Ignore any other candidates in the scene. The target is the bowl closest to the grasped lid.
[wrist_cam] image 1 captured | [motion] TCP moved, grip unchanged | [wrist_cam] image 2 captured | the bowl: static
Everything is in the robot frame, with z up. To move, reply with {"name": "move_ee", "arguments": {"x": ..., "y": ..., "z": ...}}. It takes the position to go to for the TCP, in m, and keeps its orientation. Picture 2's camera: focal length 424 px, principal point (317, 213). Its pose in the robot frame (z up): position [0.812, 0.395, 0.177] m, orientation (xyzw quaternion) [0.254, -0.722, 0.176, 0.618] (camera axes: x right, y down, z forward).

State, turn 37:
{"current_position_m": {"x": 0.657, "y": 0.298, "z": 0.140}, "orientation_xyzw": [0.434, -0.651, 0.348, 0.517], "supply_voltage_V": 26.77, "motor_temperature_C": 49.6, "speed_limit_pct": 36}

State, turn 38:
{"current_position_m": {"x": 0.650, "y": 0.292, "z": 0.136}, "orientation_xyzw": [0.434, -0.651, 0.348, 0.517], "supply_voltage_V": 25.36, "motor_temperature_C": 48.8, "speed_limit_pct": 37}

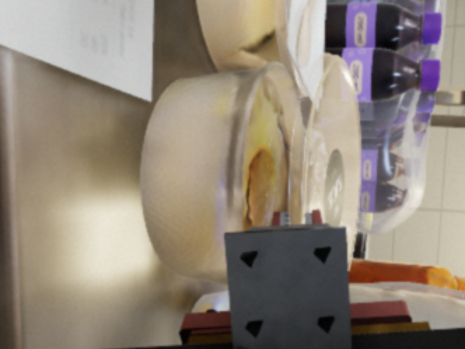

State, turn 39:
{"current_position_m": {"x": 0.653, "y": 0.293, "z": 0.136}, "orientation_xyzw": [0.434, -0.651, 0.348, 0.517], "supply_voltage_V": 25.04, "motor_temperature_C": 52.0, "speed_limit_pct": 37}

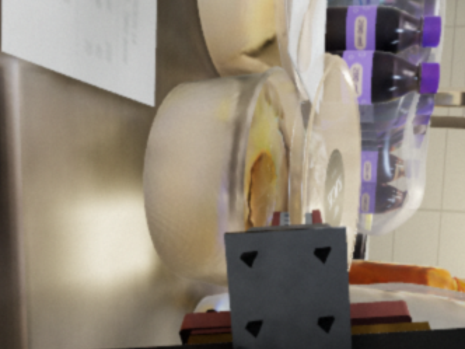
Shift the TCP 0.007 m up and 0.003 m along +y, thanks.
{"name": "move_ee", "arguments": {"x": 0.653, "y": 0.296, "z": 0.143}}
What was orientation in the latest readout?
[0.434, -0.651, 0.348, 0.517]
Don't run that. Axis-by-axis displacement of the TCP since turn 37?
{"x": -0.004, "y": -0.005, "z": -0.004}
